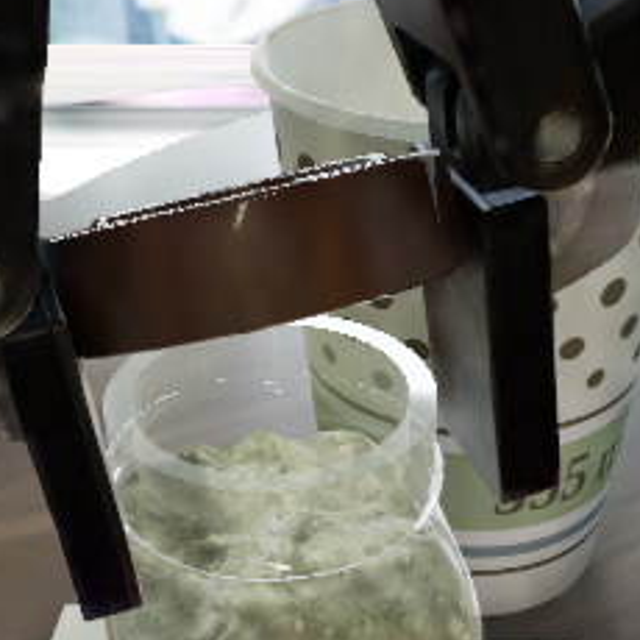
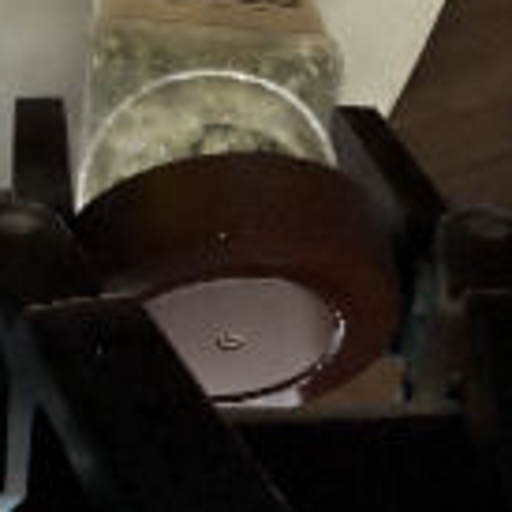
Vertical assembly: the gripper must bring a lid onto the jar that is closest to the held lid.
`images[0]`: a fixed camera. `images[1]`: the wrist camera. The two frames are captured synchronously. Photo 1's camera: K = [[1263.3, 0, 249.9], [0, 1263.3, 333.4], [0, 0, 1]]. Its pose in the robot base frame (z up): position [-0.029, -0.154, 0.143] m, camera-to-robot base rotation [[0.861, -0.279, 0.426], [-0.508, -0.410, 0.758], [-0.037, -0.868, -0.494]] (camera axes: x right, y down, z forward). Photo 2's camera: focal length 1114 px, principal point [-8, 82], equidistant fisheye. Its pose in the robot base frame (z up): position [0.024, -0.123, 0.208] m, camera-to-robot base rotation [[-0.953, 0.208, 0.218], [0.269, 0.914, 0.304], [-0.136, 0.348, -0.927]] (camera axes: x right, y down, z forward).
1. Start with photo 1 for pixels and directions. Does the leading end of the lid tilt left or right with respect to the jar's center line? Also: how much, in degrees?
Right, 11°

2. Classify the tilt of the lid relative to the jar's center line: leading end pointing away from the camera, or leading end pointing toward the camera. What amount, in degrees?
Toward, 22°

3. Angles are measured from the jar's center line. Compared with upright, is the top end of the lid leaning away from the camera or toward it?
away

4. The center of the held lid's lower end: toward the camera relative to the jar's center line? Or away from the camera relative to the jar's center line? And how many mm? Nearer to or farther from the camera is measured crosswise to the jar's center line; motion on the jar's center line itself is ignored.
Toward, 1.2 mm

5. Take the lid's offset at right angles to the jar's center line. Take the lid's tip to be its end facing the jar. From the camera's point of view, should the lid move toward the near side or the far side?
Toward the far side.

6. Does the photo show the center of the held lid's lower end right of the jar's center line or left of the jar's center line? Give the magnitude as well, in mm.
Left, 0.2 mm

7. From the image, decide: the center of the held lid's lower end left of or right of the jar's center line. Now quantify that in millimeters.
Left, 0.2 mm
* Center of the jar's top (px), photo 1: [269, 392]
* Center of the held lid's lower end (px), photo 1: [265, 304]
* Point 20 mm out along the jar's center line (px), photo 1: [264, 233]
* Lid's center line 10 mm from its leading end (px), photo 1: [244, 214]
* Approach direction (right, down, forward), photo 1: [0.04, 0.87, 0.49]
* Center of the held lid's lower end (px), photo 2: [221, 262]
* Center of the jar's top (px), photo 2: [213, 227]
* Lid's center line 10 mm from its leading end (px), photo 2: [228, 326]
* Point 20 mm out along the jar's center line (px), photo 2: [219, 301]
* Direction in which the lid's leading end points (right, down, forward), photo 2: [0.03, -0.70, 0.71]
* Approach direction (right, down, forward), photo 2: [0.14, -0.35, 0.93]
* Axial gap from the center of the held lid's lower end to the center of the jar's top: 12.0 mm
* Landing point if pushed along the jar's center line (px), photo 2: [217, 220]
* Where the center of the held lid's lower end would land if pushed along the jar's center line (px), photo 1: [268, 397]

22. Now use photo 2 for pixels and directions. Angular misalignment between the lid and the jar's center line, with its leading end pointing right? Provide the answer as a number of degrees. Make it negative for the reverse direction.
-1
